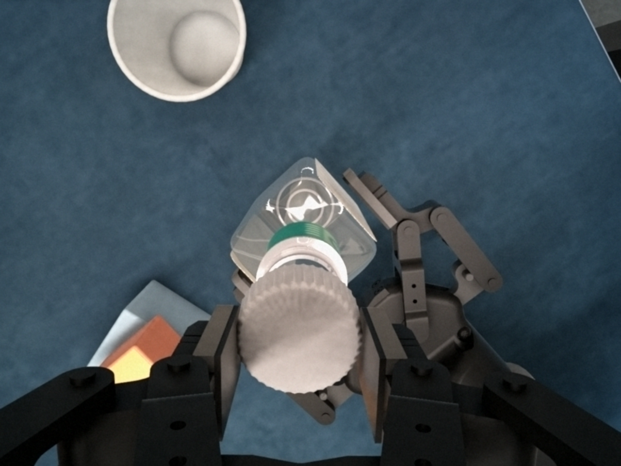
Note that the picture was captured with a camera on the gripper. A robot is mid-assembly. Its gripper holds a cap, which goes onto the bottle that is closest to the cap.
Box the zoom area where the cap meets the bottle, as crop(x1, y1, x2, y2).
crop(190, 150, 430, 390)
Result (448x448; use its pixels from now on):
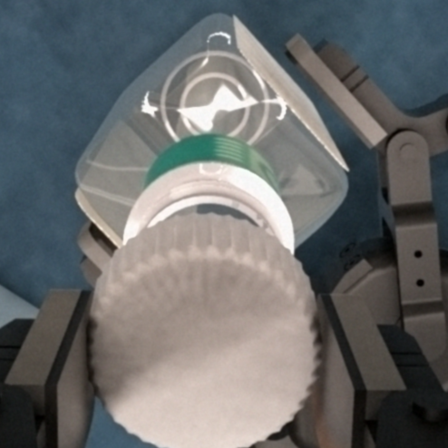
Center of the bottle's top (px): (208, 266)
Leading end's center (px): (203, 314)
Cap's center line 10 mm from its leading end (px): (203, 345)
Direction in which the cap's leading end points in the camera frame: [-0.02, -0.32, 0.95]
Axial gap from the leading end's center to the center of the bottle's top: 39 mm
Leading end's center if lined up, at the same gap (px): (204, 344)
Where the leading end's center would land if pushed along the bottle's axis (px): (207, 241)
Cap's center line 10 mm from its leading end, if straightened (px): (202, 338)
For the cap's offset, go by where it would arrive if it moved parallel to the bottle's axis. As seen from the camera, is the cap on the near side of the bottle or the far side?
near
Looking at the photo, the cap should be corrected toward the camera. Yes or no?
No
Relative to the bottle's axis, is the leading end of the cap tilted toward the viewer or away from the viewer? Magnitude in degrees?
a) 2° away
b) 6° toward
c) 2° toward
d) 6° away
b
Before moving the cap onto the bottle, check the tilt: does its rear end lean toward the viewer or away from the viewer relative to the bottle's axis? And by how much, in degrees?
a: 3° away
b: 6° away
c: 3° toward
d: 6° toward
b
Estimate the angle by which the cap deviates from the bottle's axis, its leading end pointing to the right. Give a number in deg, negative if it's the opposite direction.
-1
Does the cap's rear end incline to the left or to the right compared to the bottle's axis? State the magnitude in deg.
Right, 1°
